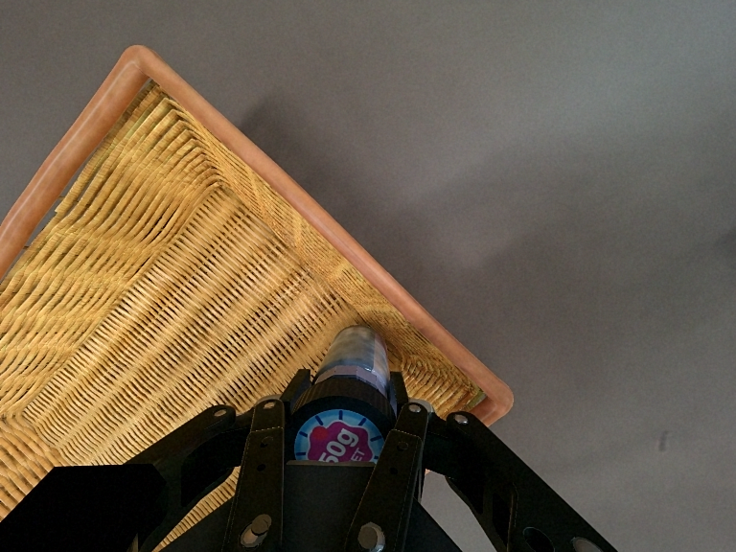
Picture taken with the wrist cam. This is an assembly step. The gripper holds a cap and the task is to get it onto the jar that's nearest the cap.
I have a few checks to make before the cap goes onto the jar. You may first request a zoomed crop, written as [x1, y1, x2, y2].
[240, 330, 440, 530]
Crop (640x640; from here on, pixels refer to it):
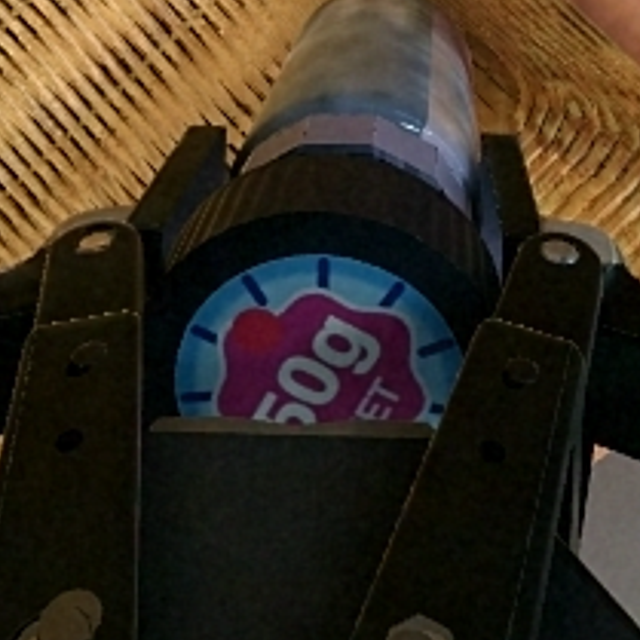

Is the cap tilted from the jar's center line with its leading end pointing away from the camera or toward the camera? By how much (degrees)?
Toward, 0.8 degrees

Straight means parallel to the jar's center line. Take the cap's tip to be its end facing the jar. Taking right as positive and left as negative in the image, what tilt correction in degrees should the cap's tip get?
2.0°

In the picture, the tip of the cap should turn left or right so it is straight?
right

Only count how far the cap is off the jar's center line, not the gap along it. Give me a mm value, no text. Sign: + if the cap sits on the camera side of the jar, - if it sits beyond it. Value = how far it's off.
2.5

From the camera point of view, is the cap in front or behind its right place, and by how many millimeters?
In front, 2.5 mm
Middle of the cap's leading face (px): [331, 310]
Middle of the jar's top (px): [341, 268]
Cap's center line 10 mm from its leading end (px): [322, 365]
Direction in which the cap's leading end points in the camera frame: [0.02, -0.14, 0.99]
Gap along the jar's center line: 12.2 mm
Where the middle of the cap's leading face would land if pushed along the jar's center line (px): [343, 255]
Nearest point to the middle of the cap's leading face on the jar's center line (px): [329, 324]
